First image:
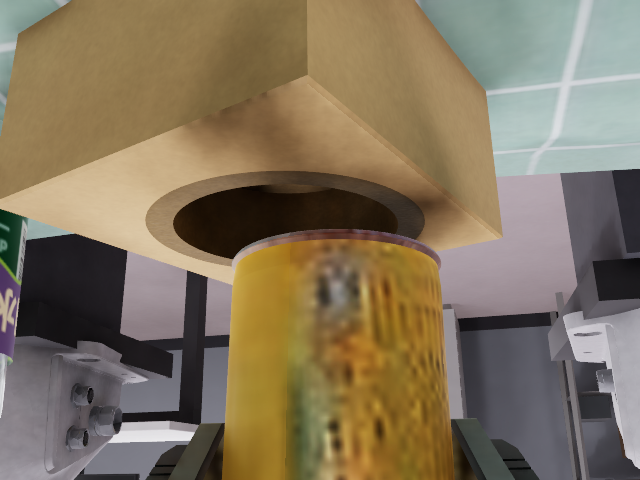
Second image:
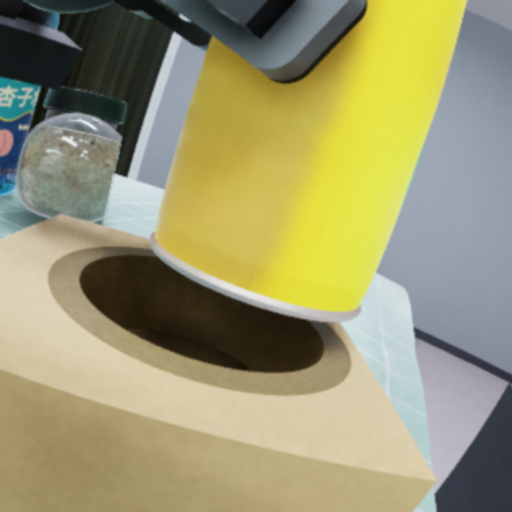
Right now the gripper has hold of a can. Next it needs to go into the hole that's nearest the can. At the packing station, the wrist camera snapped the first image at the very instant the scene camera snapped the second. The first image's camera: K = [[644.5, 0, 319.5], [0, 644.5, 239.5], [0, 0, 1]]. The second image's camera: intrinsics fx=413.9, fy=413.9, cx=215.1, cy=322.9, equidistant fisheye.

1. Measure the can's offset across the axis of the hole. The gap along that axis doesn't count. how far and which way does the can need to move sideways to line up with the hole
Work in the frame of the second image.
8.3 mm left
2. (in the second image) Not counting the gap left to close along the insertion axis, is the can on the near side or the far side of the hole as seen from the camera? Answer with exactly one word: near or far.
far
